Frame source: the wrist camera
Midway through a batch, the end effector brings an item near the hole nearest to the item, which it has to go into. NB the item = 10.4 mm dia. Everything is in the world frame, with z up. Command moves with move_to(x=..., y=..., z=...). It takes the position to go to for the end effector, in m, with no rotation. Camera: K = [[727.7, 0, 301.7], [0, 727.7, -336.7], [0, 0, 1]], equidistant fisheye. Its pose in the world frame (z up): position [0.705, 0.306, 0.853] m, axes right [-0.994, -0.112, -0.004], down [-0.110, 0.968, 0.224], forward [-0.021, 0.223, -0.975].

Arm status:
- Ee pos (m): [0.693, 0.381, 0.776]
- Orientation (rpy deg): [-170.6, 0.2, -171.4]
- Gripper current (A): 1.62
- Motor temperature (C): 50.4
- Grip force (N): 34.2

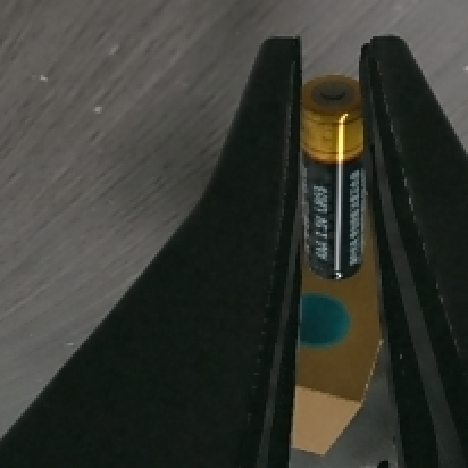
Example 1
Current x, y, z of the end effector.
[0.693, 0.381, 0.776]
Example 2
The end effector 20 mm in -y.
move_to(x=0.693, y=0.361, z=0.776)
